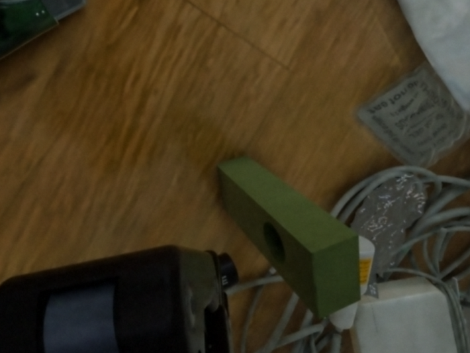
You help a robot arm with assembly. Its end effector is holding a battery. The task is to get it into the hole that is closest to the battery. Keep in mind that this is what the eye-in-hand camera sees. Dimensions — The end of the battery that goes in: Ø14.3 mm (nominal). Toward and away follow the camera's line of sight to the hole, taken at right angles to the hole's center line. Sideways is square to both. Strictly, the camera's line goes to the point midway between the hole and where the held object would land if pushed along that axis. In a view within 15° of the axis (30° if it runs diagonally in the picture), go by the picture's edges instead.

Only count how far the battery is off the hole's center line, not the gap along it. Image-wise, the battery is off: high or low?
Low
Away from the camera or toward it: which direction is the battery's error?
Toward the camera.
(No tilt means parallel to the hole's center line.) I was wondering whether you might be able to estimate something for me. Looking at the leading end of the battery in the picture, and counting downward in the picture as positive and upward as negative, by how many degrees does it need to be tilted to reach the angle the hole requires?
+3°
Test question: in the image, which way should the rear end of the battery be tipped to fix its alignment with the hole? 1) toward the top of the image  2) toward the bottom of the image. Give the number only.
1
